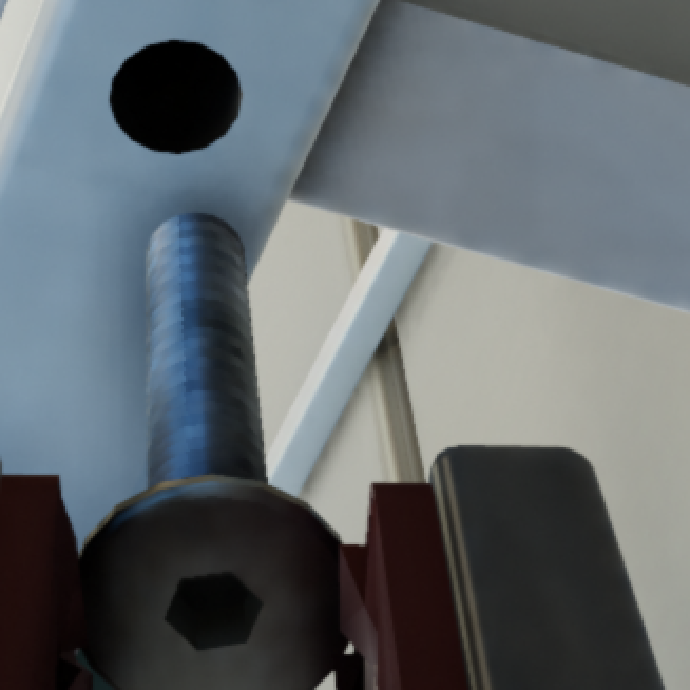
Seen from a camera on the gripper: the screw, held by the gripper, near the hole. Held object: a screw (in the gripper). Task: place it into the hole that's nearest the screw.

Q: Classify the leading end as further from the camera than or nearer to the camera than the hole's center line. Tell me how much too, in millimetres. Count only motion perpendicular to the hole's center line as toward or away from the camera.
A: 7.3 mm further

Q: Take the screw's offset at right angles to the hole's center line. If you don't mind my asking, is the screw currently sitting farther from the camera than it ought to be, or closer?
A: farther

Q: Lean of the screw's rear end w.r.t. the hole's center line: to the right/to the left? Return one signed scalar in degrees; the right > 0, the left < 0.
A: -0.5

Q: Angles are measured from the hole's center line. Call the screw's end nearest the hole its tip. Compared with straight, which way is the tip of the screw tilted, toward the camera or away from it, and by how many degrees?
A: Away from the camera, 6.6°

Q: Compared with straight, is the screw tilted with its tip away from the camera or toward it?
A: It's tilted with its tip away from the camera.
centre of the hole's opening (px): (175, 97)
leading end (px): (195, 250)
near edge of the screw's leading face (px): (192, 206)
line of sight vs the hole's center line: 31.1 degrees
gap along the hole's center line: 2.4 mm
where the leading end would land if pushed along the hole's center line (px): (193, 222)
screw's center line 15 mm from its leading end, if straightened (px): (210, 466)
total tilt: 6.6 degrees
